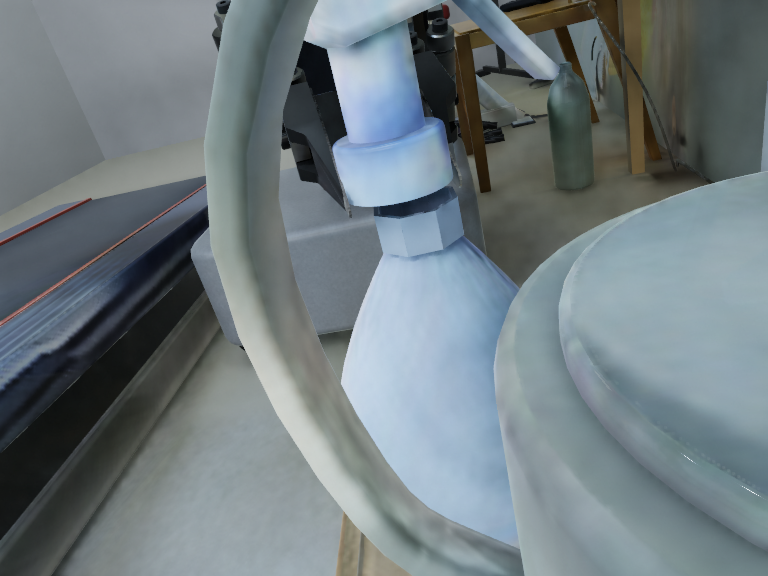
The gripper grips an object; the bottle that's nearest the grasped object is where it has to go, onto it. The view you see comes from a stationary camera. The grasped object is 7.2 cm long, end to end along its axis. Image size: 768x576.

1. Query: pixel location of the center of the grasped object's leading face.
(398, 186)
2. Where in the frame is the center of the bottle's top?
(413, 200)
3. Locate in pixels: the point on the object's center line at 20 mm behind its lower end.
(384, 117)
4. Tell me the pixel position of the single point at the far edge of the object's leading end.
(395, 172)
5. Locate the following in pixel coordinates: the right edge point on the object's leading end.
(452, 174)
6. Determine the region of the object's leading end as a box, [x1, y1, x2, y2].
[345, 168, 453, 206]
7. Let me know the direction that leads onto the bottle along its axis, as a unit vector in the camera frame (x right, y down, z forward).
[0.23, 0.87, 0.45]
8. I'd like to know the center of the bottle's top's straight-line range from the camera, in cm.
17.0 cm
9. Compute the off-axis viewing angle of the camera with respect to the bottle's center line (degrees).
71
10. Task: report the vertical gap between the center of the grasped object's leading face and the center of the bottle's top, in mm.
6.4
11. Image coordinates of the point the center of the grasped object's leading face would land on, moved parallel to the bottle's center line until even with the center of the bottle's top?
(403, 206)
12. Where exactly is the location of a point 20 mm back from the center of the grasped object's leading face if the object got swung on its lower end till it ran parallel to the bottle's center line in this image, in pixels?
(382, 117)
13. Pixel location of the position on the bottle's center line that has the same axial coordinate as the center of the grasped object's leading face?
(409, 180)
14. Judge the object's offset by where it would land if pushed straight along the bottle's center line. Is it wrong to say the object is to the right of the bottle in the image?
Yes
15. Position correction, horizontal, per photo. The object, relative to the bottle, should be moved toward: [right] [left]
Right
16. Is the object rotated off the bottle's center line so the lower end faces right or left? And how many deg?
1 degree left
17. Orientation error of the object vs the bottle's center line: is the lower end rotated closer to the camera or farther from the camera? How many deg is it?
1 degree closer
